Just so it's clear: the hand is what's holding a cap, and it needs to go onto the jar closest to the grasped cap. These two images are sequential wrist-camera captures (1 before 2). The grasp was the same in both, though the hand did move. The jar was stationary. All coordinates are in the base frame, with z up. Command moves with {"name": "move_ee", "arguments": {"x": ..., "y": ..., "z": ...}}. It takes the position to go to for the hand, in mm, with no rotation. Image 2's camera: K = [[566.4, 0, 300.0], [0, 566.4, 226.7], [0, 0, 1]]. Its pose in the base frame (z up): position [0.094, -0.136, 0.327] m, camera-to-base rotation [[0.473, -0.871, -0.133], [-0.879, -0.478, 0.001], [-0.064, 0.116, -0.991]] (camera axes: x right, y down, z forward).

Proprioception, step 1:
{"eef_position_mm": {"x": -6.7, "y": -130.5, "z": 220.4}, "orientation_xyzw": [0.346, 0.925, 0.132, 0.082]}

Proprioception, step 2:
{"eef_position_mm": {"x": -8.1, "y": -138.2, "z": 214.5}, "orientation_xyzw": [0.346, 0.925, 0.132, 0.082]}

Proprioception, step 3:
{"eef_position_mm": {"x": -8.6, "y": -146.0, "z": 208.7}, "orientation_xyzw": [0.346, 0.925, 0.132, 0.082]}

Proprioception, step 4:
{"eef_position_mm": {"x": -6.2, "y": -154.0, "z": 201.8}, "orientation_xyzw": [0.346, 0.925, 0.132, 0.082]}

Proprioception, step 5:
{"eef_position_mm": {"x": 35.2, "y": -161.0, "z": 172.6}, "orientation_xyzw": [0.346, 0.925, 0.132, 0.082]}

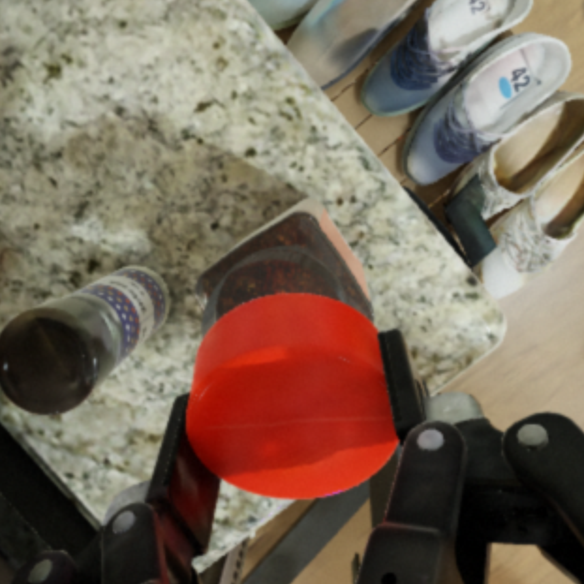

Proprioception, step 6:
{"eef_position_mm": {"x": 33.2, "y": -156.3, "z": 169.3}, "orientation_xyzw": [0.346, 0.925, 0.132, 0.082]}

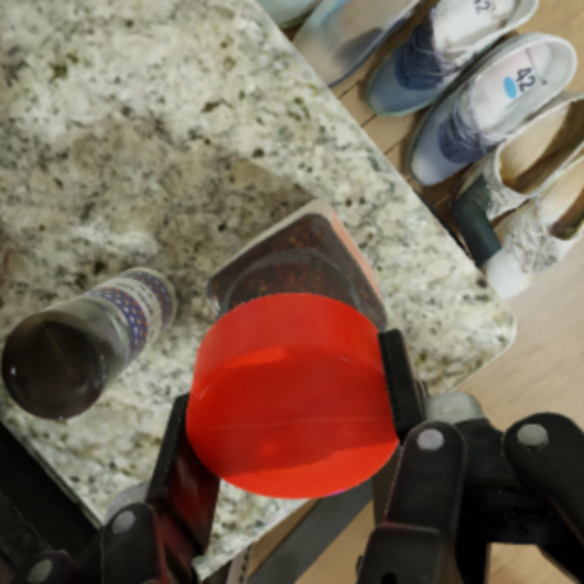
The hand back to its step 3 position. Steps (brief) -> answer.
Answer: Now at {"x": 33.2, "y": -156.3, "z": 169.3}
Move by {"x": -41.8, "y": 10.3, "z": 39.4}
x: 33.2 - 41.8 = -8.6
y: -156.3 + 10.3 = -146.0
z: 169.3 + 39.4 = 208.7
Final answer: {"name": "move_ee", "arguments": {"x": -8.6, "y": -146.0, "z": 208.7}}
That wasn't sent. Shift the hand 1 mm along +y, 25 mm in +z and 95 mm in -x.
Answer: {"name": "move_ee", "arguments": {"x": -61.8, "y": -155.3, "z": 194.3}}
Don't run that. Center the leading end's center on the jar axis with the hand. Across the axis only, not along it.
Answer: {"name": "move_ee", "arguments": {"x": 32.4, "y": -152.6, "z": 169.3}}
